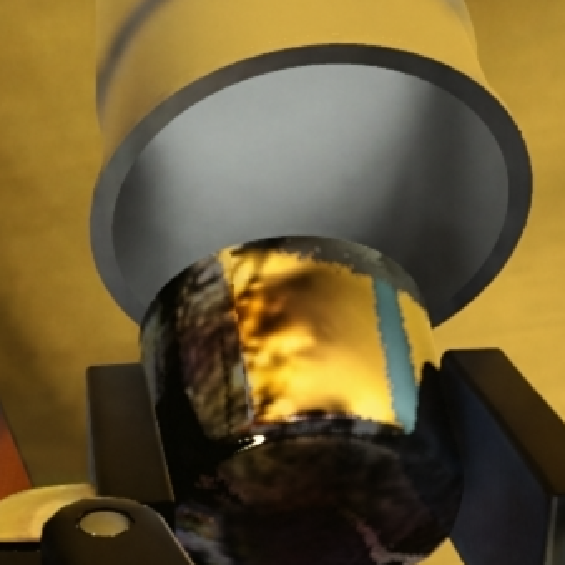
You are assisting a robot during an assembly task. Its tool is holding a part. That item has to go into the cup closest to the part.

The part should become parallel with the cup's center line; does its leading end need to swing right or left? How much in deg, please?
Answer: 1° left

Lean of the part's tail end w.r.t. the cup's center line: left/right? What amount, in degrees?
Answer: 1° left

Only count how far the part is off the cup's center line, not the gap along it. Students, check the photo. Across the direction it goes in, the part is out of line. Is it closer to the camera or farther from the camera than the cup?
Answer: Farther

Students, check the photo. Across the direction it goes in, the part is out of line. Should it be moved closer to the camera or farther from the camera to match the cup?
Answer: Closer

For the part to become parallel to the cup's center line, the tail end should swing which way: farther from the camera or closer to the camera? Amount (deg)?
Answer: 1° closer

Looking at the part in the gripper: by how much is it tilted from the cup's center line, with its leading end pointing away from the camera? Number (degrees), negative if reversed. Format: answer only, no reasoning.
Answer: -1
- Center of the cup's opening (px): (305, 220)
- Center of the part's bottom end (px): (279, 332)
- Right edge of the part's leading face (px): (426, 310)
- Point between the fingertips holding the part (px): (289, 427)
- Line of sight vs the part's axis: 49°
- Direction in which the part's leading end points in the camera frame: [0.04, -0.76, 0.65]
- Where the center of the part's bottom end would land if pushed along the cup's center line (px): (270, 267)
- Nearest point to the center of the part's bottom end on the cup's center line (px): (316, 285)
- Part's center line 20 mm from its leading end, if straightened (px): (296, 450)
